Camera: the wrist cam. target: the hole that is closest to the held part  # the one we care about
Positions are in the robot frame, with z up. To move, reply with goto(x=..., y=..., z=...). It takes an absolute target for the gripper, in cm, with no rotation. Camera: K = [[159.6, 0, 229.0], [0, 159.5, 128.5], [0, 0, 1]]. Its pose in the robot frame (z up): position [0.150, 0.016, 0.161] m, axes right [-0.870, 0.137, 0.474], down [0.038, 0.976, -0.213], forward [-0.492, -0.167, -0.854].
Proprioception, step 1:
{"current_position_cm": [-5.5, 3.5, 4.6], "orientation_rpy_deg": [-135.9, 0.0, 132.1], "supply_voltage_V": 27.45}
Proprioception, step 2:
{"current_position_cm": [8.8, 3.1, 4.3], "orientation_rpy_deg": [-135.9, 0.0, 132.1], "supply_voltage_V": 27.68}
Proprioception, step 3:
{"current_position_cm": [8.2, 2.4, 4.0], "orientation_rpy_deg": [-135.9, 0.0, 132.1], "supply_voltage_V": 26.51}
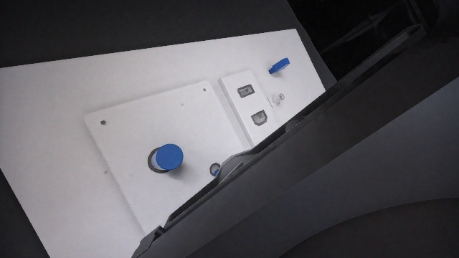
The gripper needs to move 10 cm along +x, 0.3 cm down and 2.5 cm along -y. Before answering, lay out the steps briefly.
Now at [8.2, 2.4, 4.0]
Move by [10.0, -2.5, -0.3]
x: 8.2 + 10.0 = 18.2
y: 2.4 - 2.5 = -0.1
z: 4.0 - 0.3 = 3.7
So: goto(x=18.2, y=-0.1, z=3.7)
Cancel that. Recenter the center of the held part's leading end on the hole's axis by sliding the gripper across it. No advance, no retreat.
goto(x=8.1, y=2.0, z=4.0)
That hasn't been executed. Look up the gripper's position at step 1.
[-5.5, 3.5, 4.6]
